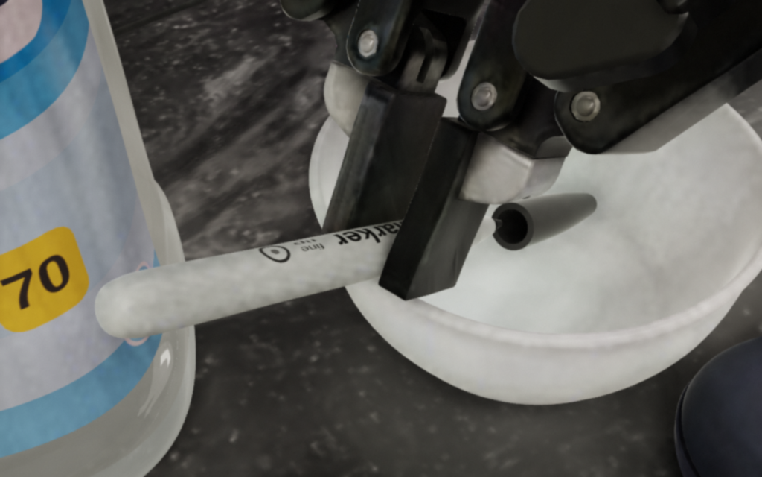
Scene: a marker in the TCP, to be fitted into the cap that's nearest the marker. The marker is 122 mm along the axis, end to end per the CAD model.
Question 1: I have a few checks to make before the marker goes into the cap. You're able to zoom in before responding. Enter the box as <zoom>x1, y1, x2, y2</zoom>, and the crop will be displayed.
<zoom>460, 170, 560, 270</zoom>
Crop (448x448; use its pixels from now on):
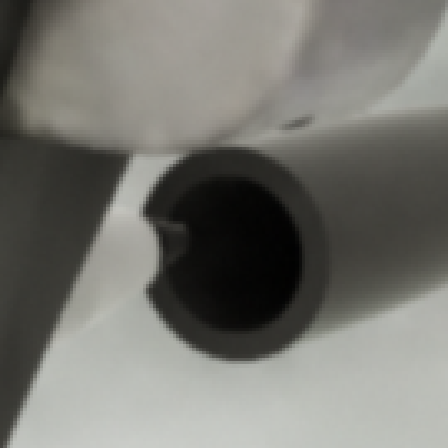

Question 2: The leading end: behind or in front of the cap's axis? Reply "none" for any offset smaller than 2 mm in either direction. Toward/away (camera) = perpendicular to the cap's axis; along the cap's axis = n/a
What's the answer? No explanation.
none

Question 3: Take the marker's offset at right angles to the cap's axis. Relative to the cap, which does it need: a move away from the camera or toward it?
away

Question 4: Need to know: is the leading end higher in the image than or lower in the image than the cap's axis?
higher

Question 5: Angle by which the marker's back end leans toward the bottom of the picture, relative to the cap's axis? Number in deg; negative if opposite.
-2
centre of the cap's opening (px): [232, 254]
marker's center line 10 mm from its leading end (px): [97, 257]
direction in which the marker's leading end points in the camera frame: [0.59, -0.12, 0.80]
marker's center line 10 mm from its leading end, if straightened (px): [95, 263]
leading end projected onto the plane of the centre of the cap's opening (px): [244, 220]
